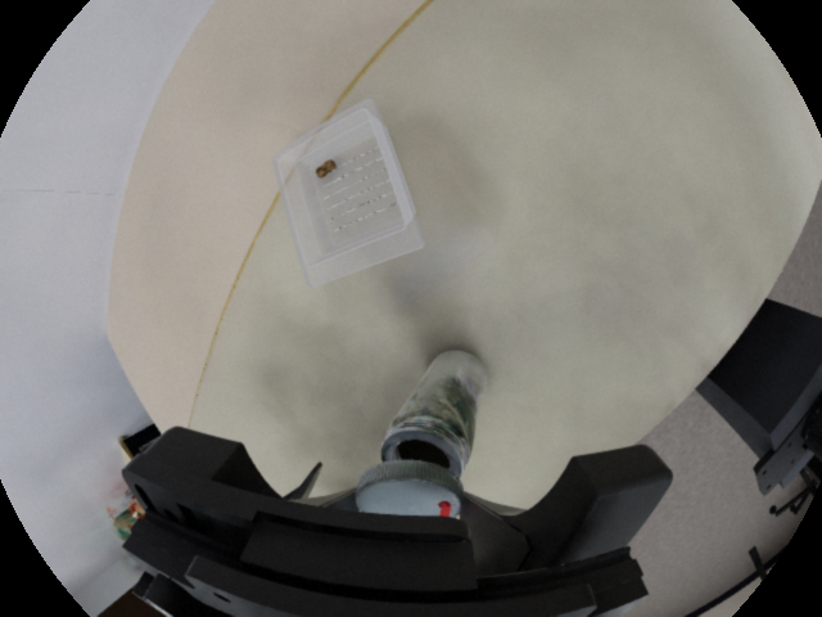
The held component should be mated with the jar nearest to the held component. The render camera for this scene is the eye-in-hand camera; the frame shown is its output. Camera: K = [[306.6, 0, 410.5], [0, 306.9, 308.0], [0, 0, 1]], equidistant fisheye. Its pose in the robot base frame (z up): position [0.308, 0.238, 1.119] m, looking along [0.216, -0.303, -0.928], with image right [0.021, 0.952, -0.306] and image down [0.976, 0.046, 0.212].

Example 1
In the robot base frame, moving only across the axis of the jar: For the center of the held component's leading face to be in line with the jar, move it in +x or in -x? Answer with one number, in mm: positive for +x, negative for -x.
-6
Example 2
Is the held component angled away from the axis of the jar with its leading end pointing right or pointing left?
left
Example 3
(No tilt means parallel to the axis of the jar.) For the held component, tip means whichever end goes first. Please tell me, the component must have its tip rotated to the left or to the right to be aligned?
To the right.
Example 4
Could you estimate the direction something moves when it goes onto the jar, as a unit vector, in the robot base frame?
[0.00, 0.00, -1.00]
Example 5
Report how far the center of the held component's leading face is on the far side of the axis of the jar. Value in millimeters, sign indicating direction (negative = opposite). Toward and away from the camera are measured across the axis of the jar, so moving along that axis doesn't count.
6
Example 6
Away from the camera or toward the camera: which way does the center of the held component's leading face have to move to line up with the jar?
toward
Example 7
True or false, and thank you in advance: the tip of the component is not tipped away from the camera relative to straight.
True
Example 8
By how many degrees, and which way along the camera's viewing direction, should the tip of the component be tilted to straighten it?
6° away from the camera
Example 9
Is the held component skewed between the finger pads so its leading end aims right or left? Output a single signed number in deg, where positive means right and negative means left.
1
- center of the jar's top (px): [420, 464]
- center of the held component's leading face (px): [410, 490]
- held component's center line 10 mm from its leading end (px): [409, 506]
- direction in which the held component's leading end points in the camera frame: [0.05, -0.39, 0.92]
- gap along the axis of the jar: 15 mm
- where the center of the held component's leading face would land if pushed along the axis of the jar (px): [418, 471]
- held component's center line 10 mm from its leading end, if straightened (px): [403, 504]
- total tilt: 18°
